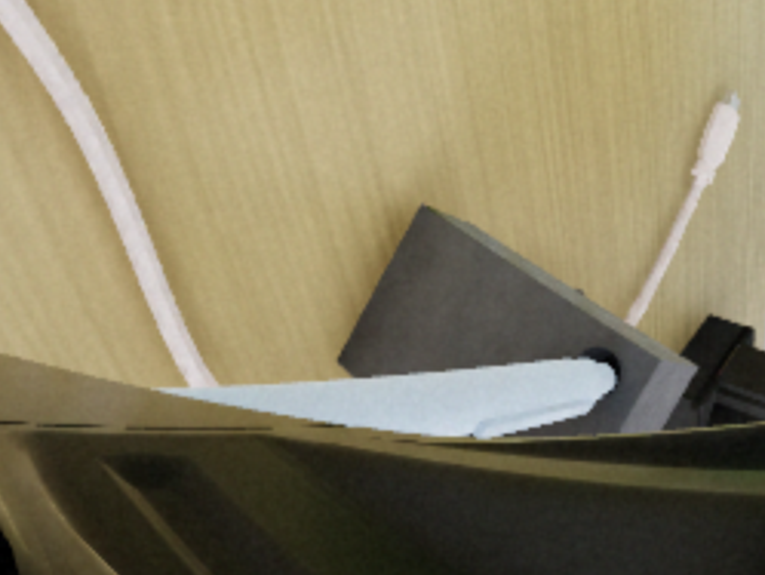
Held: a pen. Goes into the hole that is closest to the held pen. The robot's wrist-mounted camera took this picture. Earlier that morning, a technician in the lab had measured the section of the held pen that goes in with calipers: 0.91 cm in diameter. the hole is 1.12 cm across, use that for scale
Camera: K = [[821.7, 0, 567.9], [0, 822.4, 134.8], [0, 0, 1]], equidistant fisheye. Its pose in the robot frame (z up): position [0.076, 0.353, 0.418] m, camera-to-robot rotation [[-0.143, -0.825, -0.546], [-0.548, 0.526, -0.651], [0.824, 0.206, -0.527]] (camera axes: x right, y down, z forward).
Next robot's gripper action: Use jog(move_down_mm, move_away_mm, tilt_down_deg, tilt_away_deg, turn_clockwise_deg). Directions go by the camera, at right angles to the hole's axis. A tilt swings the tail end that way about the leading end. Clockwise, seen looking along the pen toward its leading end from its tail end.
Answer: jog(-1.0, 2.1, -7, 2, 0)
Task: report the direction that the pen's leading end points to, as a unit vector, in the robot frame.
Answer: [-0.70, -0.71, -0.06]
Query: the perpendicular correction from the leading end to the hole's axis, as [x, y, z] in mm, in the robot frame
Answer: [0.3, -0.4, -2.3]
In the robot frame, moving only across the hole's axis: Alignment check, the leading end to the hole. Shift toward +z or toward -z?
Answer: -z
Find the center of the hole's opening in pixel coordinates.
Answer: [596, 372]
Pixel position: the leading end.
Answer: [601, 378]
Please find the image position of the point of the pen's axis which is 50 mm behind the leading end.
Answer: [468, 400]
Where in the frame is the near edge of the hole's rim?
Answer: [620, 375]
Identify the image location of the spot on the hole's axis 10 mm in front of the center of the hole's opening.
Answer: [574, 370]
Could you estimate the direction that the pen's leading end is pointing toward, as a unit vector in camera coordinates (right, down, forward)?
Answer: [0.44, 0.19, 0.88]
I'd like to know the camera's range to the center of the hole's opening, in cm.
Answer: 17.5 cm
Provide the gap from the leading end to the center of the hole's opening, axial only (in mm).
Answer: 2 mm
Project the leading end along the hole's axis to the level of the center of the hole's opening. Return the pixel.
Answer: [604, 378]
